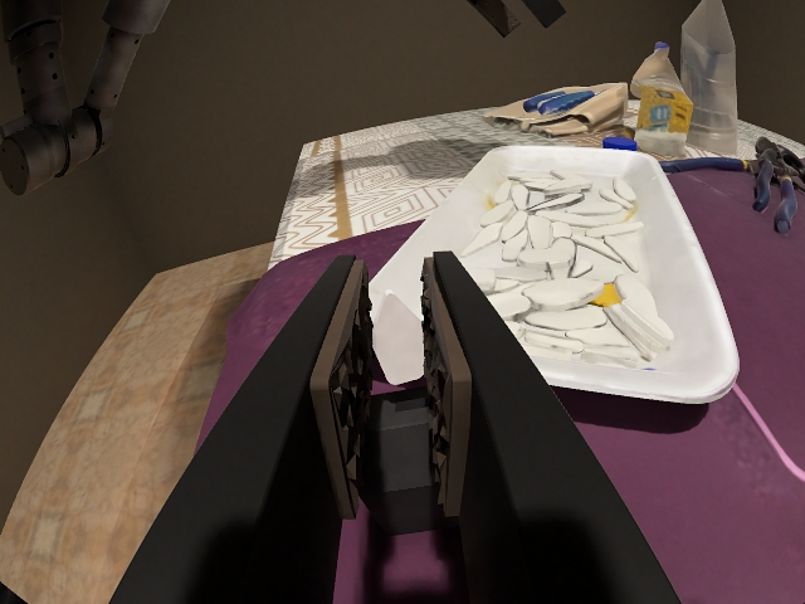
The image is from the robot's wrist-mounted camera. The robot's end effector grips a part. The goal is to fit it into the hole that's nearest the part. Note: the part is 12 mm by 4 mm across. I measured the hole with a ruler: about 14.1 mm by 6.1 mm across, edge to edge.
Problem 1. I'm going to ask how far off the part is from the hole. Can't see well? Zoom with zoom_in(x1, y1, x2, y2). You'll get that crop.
zoom_in(310, 260, 530, 480)
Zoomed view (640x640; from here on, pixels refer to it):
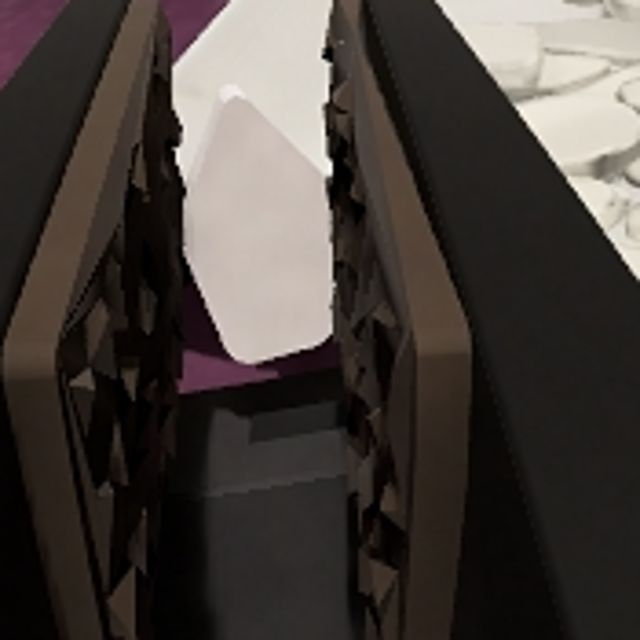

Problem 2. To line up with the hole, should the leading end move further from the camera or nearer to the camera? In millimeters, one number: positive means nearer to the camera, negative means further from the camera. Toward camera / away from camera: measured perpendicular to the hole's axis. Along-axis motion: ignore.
-0.1

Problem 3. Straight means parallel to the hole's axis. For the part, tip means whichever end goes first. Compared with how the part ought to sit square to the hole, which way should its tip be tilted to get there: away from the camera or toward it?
Toward it

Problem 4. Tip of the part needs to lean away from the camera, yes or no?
No

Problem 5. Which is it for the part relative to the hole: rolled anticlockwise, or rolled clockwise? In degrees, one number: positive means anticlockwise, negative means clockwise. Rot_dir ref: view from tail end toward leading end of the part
8.8

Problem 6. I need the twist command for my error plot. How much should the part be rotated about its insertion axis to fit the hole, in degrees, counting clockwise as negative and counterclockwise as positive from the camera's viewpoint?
-8.8°

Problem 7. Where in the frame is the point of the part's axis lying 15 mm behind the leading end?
(249, 170)

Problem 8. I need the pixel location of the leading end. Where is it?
(279, 345)

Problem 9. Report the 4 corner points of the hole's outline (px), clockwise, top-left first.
(251, 415), (414, 386), (422, 412), (248, 443)

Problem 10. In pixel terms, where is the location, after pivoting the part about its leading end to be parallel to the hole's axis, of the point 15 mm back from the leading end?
(244, 164)

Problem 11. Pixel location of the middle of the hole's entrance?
(334, 414)

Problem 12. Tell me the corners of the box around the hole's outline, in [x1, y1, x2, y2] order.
[248, 386, 422, 443]

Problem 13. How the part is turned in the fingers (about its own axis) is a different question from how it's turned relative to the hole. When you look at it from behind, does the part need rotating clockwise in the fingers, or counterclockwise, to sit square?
clockwise

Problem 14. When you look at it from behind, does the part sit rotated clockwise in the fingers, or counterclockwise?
counterclockwise

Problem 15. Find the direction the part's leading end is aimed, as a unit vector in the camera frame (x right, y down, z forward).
[0.16, 0.95, 0.26]

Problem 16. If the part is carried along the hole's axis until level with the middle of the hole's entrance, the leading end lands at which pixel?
(295, 422)
